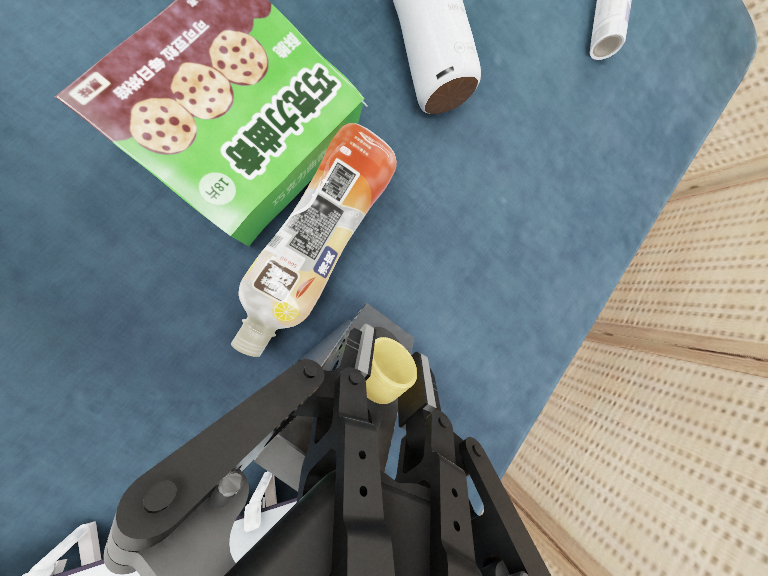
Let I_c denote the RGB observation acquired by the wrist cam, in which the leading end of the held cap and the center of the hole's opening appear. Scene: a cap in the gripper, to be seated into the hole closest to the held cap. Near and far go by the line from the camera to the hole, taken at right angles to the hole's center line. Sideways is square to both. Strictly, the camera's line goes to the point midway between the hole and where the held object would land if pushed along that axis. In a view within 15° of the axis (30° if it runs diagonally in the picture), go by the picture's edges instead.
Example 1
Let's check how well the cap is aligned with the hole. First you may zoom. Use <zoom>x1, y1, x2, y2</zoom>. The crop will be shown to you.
<zoom>310, 320, 450, 460</zoom>
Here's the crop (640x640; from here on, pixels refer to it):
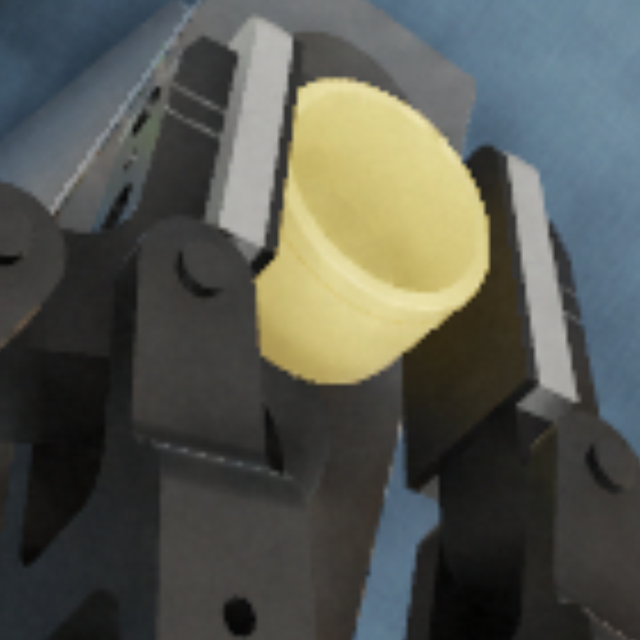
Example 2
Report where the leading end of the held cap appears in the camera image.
(301, 268)
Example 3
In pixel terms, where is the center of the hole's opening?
(226, 399)
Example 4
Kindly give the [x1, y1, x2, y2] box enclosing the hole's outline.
[116, 288, 328, 529]
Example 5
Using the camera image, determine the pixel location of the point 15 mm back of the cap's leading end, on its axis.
(368, 203)
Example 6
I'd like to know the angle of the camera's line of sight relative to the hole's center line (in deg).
42°
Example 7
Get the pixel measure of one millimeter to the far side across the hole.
6.3
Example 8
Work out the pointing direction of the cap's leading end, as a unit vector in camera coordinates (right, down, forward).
[-0.54, 0.69, 0.48]
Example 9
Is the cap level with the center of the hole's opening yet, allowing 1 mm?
No
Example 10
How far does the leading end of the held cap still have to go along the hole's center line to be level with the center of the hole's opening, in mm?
19.5 mm
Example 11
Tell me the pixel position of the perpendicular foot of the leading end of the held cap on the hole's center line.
(309, 317)
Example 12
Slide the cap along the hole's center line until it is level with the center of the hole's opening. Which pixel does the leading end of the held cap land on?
(222, 350)
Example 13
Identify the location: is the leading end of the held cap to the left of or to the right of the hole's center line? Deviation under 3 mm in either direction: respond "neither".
Left
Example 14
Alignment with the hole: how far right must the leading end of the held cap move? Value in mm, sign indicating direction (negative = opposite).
4.7
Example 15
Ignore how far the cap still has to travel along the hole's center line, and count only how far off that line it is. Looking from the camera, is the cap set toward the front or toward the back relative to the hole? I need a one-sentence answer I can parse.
It is set toward the back.
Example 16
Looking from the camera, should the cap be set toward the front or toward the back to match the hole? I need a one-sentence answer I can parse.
It should be set toward the front.
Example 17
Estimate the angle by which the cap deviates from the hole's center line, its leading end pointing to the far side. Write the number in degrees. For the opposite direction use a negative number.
3
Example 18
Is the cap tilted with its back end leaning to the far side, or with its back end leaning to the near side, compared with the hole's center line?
Near side
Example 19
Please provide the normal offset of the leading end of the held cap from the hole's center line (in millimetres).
6.6 mm
